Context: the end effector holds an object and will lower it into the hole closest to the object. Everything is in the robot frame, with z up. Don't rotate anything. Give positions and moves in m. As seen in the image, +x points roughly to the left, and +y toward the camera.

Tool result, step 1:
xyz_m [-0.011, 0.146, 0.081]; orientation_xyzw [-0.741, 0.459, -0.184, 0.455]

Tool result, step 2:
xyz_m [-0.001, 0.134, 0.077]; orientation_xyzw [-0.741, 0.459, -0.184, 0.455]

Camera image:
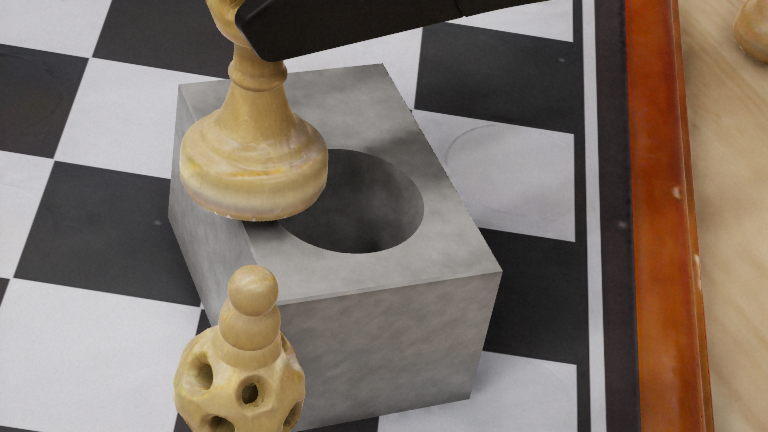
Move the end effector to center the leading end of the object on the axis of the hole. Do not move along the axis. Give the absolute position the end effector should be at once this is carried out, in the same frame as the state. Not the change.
[-0.019, 0.131, 0.077]
